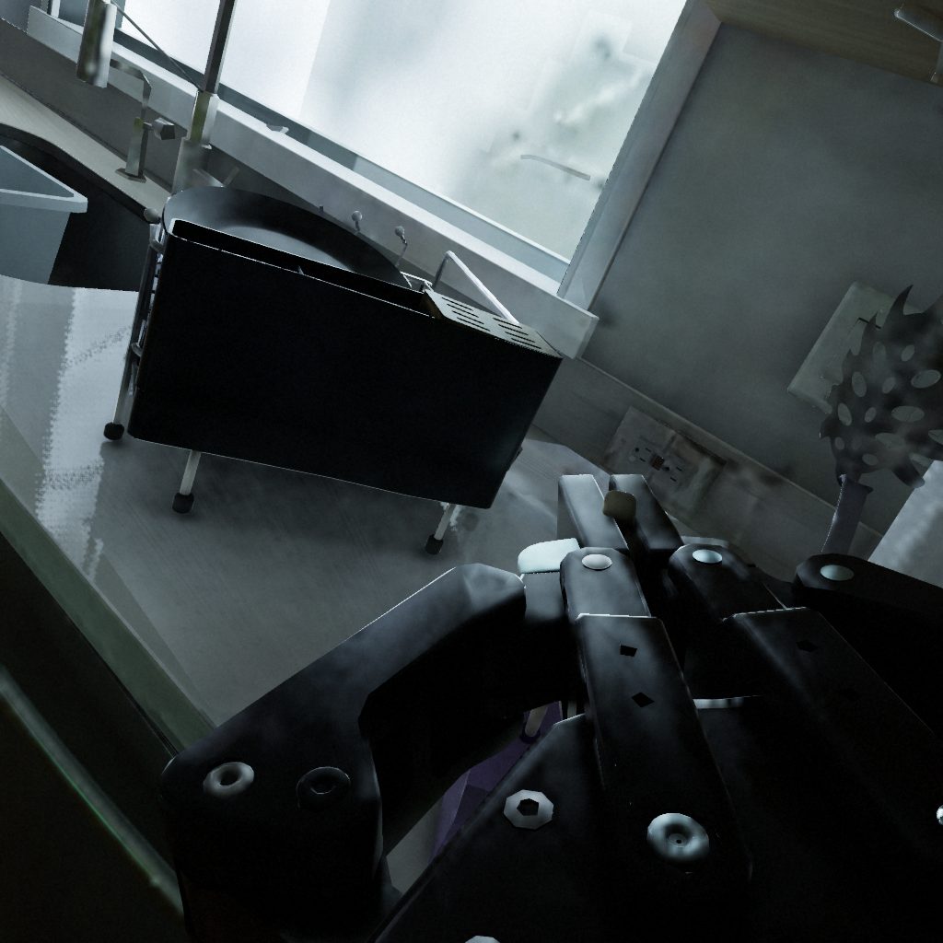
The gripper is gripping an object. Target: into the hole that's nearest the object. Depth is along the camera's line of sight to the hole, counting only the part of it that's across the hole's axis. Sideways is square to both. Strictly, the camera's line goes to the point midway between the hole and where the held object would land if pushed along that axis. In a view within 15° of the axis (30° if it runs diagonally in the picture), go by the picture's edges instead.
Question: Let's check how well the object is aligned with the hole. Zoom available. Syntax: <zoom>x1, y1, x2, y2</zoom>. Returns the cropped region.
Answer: <zoom>480, 680, 580, 780</zoom>
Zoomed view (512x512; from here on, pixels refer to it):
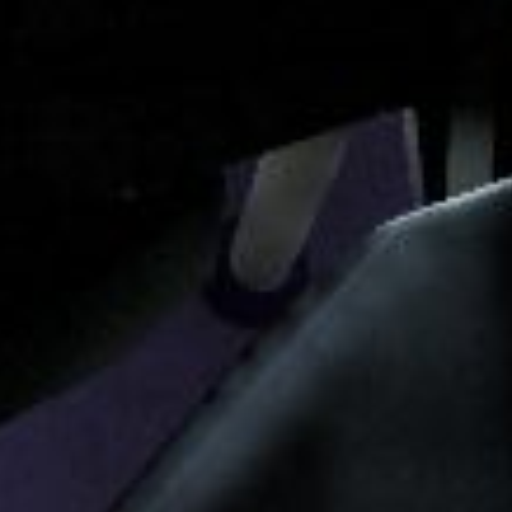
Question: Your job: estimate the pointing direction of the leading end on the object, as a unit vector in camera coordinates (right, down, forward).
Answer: [-0.01, 0.50, 0.87]
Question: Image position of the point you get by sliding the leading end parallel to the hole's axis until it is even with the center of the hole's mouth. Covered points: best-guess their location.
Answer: [247, 292]
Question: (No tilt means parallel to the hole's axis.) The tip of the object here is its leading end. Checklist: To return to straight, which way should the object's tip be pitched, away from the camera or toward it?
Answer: The tip should be pitched 21° toward the camera.
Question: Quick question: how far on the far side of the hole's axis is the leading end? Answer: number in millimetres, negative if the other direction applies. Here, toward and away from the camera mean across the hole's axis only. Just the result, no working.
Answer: -2.0
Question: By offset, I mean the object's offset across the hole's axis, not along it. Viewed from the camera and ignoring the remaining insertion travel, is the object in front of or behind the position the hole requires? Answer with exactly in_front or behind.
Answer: in_front
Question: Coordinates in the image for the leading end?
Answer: [259, 262]
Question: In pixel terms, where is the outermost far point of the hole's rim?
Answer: [272, 223]
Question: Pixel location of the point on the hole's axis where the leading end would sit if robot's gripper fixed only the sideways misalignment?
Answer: [264, 242]
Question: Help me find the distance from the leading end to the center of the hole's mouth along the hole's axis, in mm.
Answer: 5.2
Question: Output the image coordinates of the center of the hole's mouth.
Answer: [251, 273]
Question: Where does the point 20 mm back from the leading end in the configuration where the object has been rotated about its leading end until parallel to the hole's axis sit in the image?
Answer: [309, 140]
